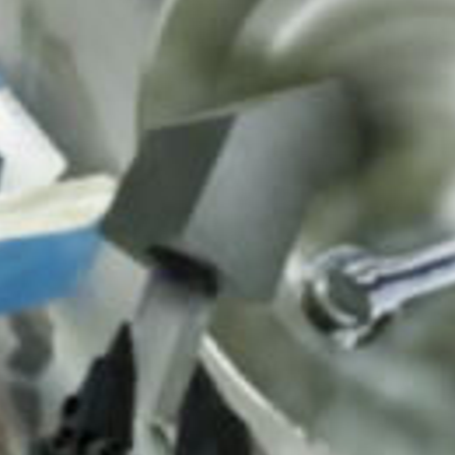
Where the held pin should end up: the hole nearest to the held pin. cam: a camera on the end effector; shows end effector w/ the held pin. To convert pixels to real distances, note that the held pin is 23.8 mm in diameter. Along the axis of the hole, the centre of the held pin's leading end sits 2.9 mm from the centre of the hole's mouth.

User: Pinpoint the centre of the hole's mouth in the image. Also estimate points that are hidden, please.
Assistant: (181, 265)
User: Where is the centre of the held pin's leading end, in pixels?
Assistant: (186, 276)
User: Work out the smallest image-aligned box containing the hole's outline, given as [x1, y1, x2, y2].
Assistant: [145, 245, 217, 283]
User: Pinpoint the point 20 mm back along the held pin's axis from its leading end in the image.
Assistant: (166, 332)
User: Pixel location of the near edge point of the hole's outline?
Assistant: (185, 254)
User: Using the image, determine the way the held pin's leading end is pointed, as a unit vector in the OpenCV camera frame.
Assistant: [0.33, -0.87, 0.36]
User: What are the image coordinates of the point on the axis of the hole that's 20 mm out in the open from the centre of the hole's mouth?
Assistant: (156, 319)
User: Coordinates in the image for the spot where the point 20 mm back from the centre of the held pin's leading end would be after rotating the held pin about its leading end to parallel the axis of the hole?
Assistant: (161, 331)
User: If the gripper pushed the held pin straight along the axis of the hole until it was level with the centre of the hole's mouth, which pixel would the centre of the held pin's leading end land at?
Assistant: (190, 268)
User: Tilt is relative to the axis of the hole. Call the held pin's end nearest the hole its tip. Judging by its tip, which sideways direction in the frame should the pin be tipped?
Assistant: Right
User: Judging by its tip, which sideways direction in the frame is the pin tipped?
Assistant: Left
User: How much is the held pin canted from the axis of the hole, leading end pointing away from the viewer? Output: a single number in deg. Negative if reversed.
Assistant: 3
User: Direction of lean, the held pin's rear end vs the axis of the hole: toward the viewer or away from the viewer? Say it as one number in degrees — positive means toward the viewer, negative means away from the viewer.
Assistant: 3
